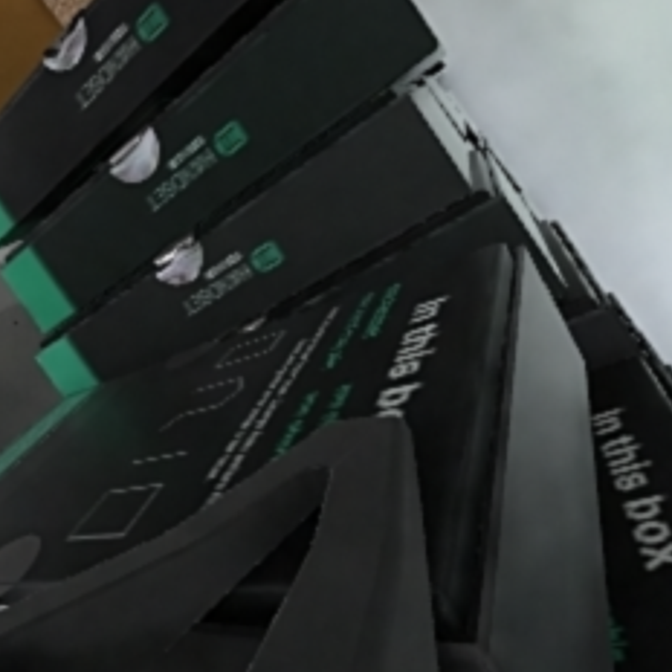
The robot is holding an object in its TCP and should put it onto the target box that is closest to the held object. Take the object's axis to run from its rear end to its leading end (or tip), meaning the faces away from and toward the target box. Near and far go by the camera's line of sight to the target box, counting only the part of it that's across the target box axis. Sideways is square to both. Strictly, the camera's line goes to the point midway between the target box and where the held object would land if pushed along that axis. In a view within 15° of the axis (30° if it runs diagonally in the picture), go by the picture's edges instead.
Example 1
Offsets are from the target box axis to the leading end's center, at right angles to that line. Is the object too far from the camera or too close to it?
Too close to the camera, by 2.1 mm.
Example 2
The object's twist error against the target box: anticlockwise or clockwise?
The twist error is clockwise.
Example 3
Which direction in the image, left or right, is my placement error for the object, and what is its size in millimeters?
Left, 5.8 mm
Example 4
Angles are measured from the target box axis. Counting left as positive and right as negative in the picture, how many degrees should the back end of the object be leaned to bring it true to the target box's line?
-2°
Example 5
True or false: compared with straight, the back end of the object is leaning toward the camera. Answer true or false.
false
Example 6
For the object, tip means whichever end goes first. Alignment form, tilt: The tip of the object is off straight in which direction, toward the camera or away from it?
The tip is off straight by 9° toward the camera.
